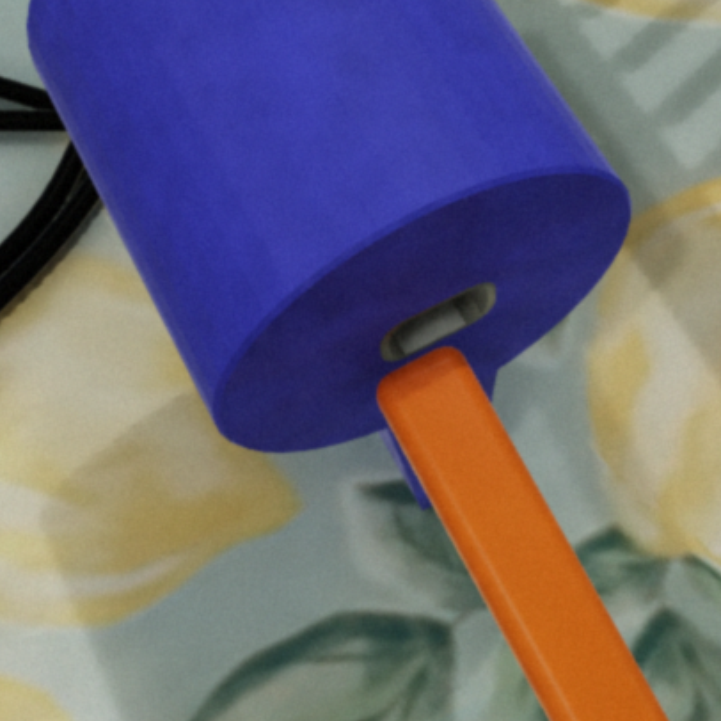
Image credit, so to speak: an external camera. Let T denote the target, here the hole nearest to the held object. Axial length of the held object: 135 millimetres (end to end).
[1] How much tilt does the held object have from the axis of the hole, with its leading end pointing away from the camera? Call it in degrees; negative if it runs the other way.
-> -9
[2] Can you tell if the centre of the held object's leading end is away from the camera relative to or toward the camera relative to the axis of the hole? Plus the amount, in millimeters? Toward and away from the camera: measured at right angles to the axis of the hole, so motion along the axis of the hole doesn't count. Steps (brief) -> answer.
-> Leading end at (412, 363), hole at (439, 322)
Gap along the axis ≈ 3.0 mm
Pushed straight in, it lands at (399, 342)
Its miss has a component of 2.4 px toward the camera
Scale that way ≈ 3.18 px/mm
Offset = 2.4 / 3.18 = 0.8 mm
=> Toward, 0.8 mm
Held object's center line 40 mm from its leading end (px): (585, 677)
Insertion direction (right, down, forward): [-0.53, -0.78, 0.33]
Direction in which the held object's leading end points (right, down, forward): [-0.51, -0.84, 0.18]
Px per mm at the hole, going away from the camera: 3.2
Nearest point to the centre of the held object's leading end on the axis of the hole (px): (451, 342)
